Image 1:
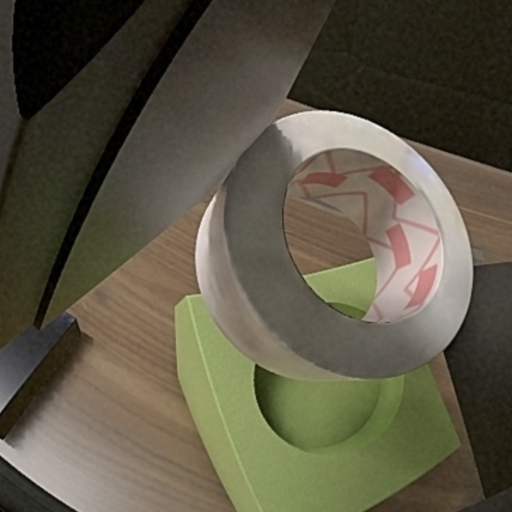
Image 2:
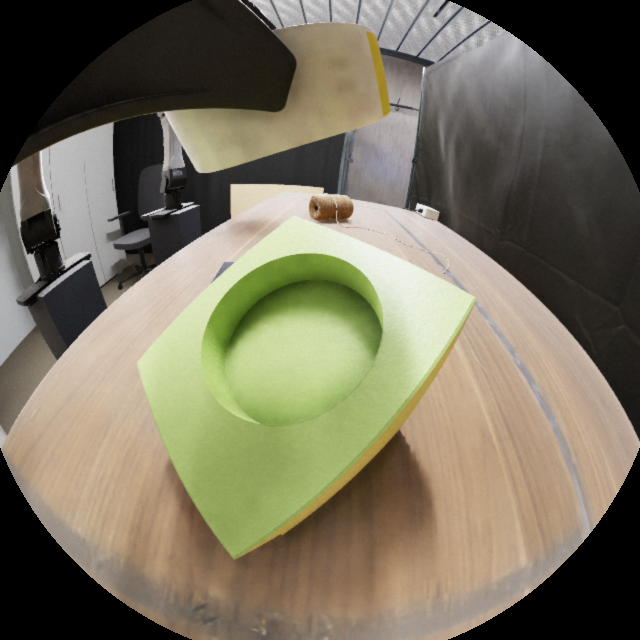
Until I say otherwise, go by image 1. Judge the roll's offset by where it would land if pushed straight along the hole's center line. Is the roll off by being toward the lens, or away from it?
Toward the lens, 24.6 mm.
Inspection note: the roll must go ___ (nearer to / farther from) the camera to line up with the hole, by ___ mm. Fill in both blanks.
Farther from, 24.6 mm
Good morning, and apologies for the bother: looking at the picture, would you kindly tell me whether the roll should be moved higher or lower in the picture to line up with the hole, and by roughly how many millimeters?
Lower, by 40.2 mm
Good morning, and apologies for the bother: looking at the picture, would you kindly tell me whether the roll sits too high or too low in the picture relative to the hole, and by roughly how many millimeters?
Too high, by 40.2 mm
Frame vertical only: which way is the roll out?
Toward the top
